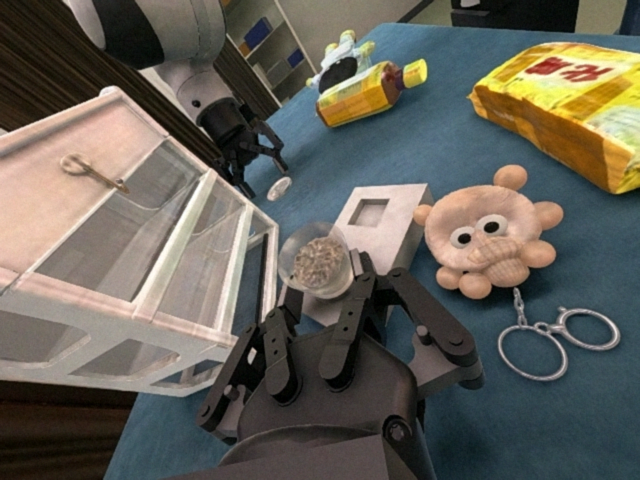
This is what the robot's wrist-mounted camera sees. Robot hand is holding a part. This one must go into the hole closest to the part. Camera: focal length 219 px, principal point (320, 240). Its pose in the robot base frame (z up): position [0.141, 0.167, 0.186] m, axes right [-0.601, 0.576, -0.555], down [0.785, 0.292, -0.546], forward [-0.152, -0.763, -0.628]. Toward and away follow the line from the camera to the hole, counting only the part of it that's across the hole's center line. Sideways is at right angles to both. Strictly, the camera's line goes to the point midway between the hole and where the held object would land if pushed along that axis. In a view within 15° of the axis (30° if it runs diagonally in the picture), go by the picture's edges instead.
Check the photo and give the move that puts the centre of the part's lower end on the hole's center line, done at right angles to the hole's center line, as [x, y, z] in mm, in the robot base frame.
[-0.1, -0.1, 0.0]
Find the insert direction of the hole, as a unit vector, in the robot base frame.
[0.00, 0.00, -1.00]
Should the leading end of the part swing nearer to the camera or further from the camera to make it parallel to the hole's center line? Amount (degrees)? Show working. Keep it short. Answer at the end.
If it were straight, the part would be seen about 43° from end-on
It's seen about 34° from end-on
Its tail end leans 43 - 34 = 9° nearer to the camera, so its leading end points further from the camera
Answer: Nearer, 9°
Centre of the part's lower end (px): (330, 273)
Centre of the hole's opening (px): (334, 277)
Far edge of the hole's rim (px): (320, 264)
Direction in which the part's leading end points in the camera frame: [0.43, 0.52, 0.74]
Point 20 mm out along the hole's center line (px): (322, 267)
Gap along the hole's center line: 7.3 mm
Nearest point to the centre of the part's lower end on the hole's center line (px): (330, 273)
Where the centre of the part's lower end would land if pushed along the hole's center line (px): (334, 277)
